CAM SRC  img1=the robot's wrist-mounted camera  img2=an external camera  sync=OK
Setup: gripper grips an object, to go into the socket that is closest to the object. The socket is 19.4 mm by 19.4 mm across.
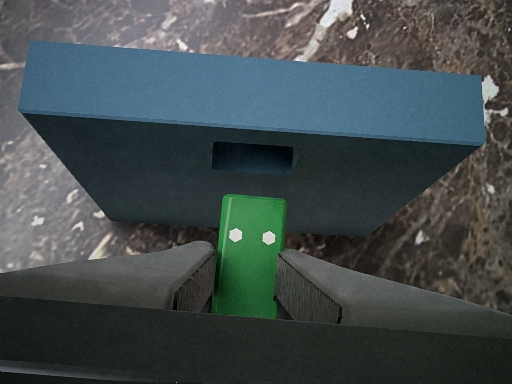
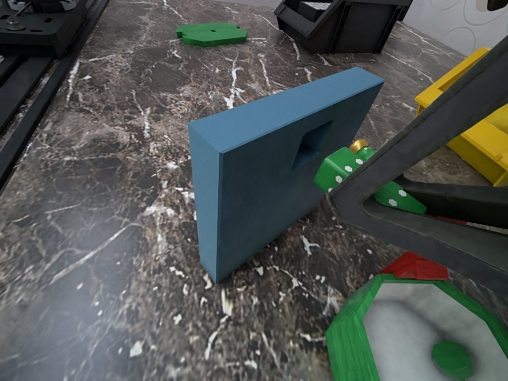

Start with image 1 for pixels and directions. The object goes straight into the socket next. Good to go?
No. Shift the object 0.0031 m closer to the camera. Then guide it straight in.

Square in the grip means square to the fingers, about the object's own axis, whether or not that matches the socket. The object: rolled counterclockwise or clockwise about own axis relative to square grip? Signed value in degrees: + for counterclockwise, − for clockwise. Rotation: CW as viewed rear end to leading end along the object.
+0.5
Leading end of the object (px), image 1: (254, 202)
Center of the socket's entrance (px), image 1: (253, 159)
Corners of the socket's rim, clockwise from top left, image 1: (210, 140), (302, 147), (291, 175), (211, 169)
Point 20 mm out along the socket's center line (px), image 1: (249, 247)
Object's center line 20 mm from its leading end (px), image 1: (247, 291)
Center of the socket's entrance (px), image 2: (311, 146)
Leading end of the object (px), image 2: (328, 163)
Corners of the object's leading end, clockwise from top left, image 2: (323, 157), (345, 144), (331, 169), (311, 182)
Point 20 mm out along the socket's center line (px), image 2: (352, 175)
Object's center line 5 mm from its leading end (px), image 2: (337, 171)
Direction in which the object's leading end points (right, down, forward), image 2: [-0.64, -0.65, 0.41]
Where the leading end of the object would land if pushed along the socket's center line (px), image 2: (310, 151)
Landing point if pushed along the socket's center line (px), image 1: (256, 164)
